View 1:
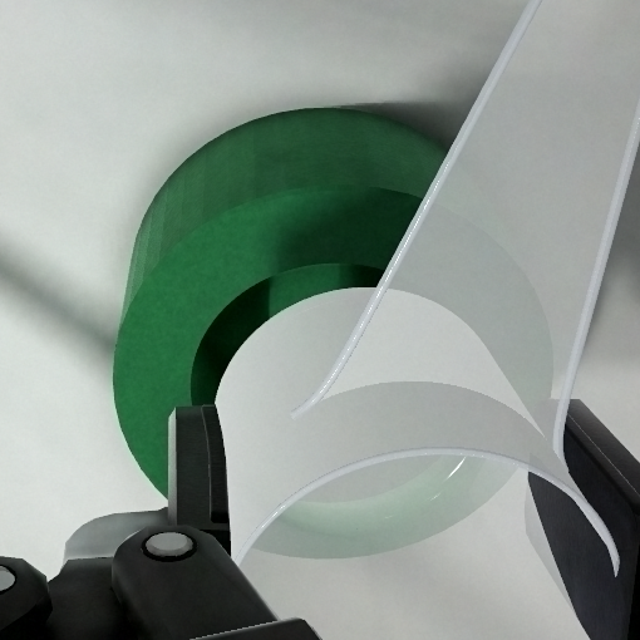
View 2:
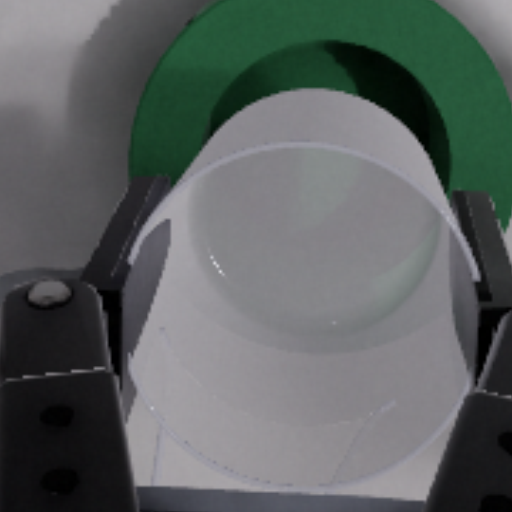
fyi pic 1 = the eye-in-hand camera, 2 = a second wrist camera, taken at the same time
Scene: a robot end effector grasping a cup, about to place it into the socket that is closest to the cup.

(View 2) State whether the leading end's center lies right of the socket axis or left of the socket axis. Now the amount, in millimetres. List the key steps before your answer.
Leading end at x=314, y=210, socket at x=325, y=165
Gap along the axis ≈ 13.2 mm
Pushed straight in, it lands at x=312, y=190
Its miss has a component of 13.7 px left
Scale that way ≈ 5.37 px/mm
Offset = 13.7 / 5.37 = 2.6 mm
Answer: Left, 2.6 mm

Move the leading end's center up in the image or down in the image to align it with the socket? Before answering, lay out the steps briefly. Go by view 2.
Leading end at x=314, y=210, socket at x=325, y=165
Gap along the axis ≈ 13.2 mm
Pushed straight in, it lands at x=312, y=190
Its miss has a component of 25.0 px down in the image
Scale that way ≈ 5.28 px/mm
Offset = 25.0 / 5.28 = 4.7 mm
Answer: Up

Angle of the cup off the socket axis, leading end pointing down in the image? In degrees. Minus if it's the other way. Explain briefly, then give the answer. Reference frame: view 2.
Leading end at x=314, y=210
30 mm back along its center line: x=306, y=271
If it were straight, that would be at x=321, y=265
The difference has a component of 6.0 px down in the image
At about 6.64 px/mm, that's 6.0 / 6.64 = 0.9 mm
Its rear end leans asin(0.9 / 30) = 2° that way, so its leading end points up in the image
Answer: -2

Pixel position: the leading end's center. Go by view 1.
x=354, y=408

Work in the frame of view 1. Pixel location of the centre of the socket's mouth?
x=330, y=389

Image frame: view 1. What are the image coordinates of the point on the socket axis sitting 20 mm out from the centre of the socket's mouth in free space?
x=340, y=459

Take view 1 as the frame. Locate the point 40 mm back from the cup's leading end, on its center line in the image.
x=406, y=576

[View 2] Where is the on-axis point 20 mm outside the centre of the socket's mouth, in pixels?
x=331, y=193

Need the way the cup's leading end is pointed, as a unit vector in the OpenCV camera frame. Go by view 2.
[0.03, -0.12, 0.99]

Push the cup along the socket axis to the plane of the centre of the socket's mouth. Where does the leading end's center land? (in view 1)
x=346, y=364
